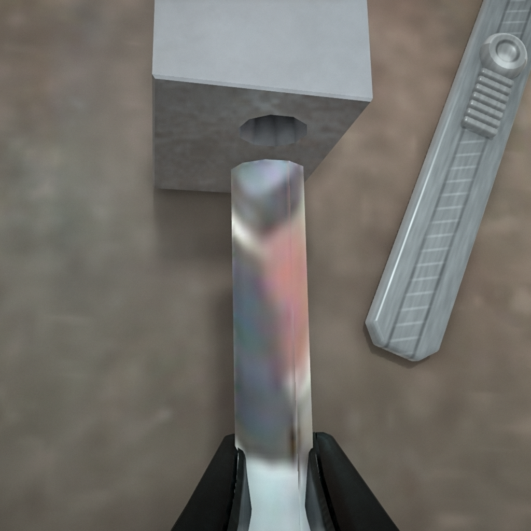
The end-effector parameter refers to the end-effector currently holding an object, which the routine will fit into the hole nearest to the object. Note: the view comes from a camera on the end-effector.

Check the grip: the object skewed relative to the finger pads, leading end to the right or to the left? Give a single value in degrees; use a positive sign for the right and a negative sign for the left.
0.4

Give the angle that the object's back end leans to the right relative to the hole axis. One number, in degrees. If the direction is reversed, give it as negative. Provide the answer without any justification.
0.5

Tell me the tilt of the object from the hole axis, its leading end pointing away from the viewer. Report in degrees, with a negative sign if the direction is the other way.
-3.8

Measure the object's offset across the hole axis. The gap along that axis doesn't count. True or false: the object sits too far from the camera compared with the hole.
False

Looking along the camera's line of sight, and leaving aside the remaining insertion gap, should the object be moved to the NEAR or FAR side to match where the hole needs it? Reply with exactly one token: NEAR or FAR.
FAR
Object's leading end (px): [267, 171]
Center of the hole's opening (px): [272, 131]
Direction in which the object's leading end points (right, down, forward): [-0.02, -0.99, 0.13]
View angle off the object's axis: 71.7°
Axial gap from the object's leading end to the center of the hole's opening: 12.2 mm
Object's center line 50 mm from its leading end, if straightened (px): [271, 441]
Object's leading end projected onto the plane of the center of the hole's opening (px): [266, 113]
